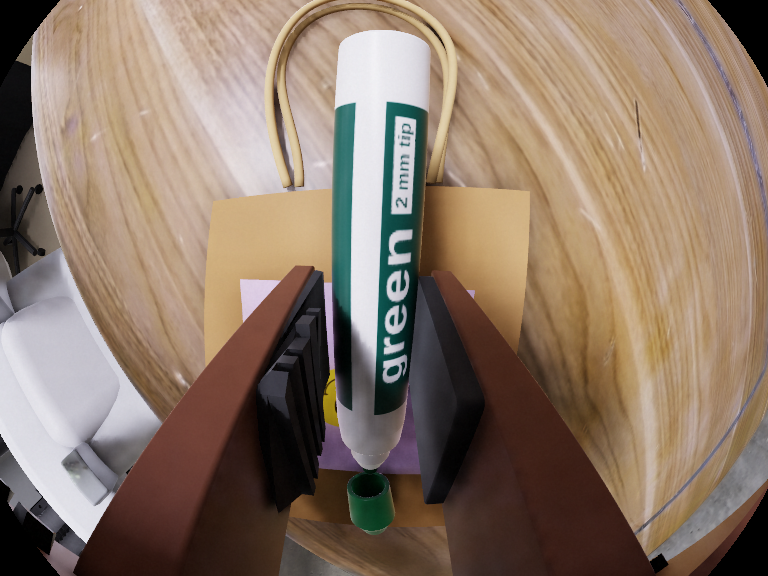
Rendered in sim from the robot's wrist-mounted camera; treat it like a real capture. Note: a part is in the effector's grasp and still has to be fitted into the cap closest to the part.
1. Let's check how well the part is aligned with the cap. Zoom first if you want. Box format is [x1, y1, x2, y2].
[280, 370, 460, 550]
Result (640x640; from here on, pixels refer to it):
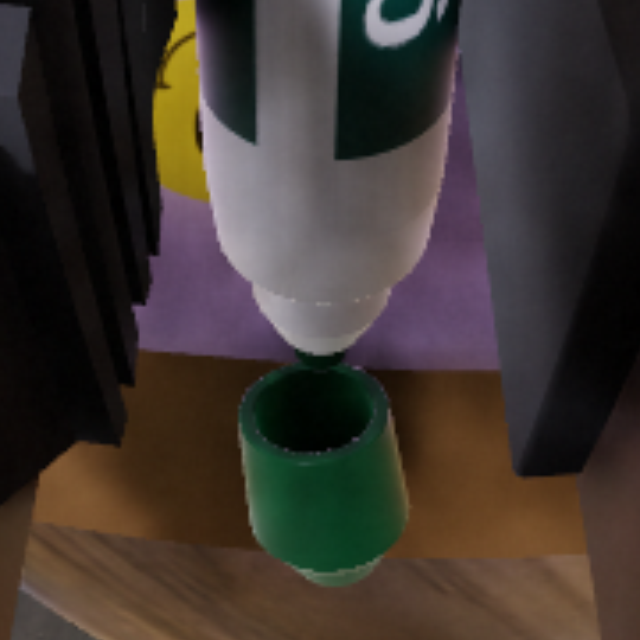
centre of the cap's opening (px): (313, 408)
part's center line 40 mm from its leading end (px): (327, 46)
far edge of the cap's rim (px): (307, 369)
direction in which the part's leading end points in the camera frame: [-0.04, 0.94, 0.35]
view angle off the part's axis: 34°

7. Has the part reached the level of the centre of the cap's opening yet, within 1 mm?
no
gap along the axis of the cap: 12.2 mm
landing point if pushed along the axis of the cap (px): (331, 446)

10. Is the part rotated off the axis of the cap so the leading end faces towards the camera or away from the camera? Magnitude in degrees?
away, 12°

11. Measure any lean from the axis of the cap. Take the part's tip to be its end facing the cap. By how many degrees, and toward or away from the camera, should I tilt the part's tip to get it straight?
12 degrees, toward the camera.

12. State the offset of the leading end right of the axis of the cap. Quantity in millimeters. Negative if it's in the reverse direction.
1.2

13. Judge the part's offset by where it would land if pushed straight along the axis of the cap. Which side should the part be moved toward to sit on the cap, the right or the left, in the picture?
left

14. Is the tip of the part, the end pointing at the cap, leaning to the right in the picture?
No

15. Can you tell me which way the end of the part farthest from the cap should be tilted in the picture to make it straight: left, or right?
Left

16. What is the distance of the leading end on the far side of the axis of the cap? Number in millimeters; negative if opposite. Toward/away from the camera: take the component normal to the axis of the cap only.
-5.8
